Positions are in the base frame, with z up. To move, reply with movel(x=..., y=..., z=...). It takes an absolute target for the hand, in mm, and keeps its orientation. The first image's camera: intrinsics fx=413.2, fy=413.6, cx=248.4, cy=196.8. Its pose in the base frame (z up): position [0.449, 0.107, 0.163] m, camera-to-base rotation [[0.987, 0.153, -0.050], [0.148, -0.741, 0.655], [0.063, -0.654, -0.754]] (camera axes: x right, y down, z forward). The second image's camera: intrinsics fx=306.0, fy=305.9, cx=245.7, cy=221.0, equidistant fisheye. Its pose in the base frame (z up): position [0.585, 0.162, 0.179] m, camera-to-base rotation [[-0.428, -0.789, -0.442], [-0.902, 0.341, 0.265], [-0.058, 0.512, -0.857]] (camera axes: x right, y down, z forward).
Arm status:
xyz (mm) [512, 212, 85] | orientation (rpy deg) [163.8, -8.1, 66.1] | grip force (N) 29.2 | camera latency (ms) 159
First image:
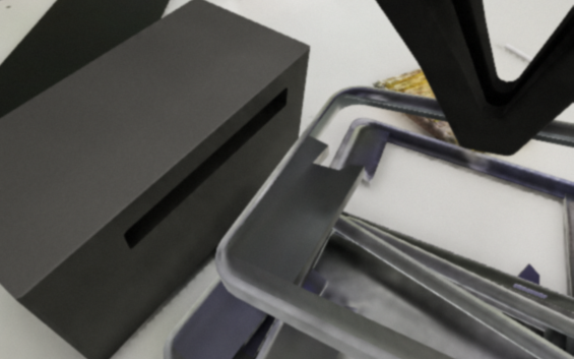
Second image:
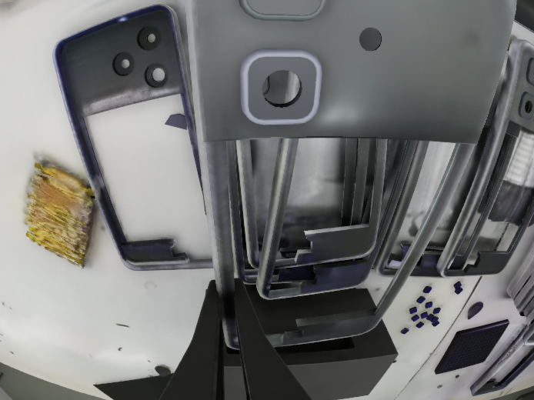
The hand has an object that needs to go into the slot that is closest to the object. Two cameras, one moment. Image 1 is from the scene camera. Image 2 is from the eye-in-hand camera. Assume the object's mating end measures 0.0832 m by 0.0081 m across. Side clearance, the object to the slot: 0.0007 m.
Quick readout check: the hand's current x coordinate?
512
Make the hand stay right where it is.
movel(x=512, y=212, z=85)
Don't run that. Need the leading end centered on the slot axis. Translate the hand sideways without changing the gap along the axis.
movel(x=512, y=212, z=72)
